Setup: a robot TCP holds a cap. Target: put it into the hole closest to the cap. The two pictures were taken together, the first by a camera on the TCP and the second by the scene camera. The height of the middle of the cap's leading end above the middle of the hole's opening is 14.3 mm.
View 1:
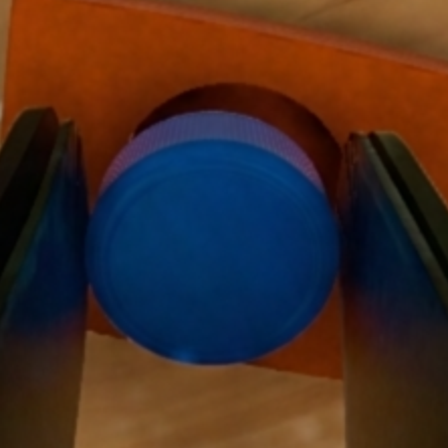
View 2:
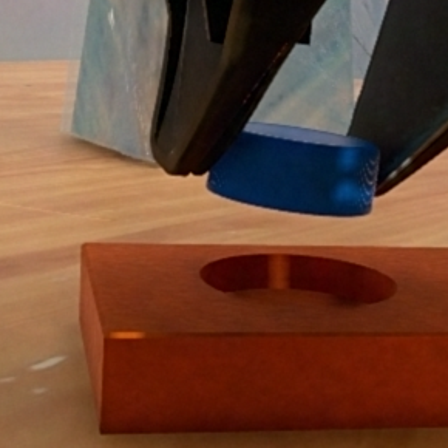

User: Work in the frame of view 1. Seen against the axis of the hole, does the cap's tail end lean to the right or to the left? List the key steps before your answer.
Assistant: Leading end at [211, 223]
10 mm back along its center line: [212, 261]
If it were straight, that would be at [204, 261]
The difference has a component of 7.5 px to the right
At about 8.6 px/mm, that's 7.5 / 8.6 = 0.9 mm
Its tail end leans asin(0.9 / 10) = 5° that way, so its leading end points to the left
Answer: Right
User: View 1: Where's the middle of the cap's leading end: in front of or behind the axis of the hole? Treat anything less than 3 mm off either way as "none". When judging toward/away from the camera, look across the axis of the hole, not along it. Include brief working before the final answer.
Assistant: View 1: leading end at [211, 223], hole at [232, 199]
View 2: leading end at [288, 198], hole at [298, 278]
Let g be the gap along the axis, d the offset away from view 1's camera, and s the offset to the right in view 1
s ≈ -2.3 mm
In view 1 it looks 3.6 mm out along the axis: 0.4 g + 0.91 d + 0.03 s = 3.6
In view 2 it looks 14.2 mm out along the axis: 0.97 g - 0.25 d + 0.08 s = 14.2
Solving: g = 14.3 mm, d = -2.2 mm
Answer: none
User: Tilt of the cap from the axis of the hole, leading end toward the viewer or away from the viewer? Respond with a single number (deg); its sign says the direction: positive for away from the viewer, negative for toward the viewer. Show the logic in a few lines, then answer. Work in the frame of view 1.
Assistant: If it were straight, the cap would be seen about 26° from end-on
It's seen about 26° from end-on
Its tail end leans 26 - 26 = 0°
Answer: 0
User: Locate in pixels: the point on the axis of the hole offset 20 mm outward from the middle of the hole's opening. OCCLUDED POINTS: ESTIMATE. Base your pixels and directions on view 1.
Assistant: [223, 263]
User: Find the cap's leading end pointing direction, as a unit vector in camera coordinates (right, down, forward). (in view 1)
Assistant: [0.03, -0.35, 0.93]
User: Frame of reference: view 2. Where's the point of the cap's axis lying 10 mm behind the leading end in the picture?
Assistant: [296, 144]
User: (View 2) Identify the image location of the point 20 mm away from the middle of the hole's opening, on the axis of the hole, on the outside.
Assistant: [306, 170]
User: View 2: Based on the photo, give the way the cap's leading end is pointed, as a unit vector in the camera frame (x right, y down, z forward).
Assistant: [-0.14, 0.97, 0.19]
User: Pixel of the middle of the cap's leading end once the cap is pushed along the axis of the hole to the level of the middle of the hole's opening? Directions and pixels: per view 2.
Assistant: [282, 275]
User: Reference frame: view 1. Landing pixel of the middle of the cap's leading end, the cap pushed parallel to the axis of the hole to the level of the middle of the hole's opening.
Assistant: [219, 182]
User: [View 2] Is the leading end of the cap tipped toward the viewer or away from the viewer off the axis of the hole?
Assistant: Toward
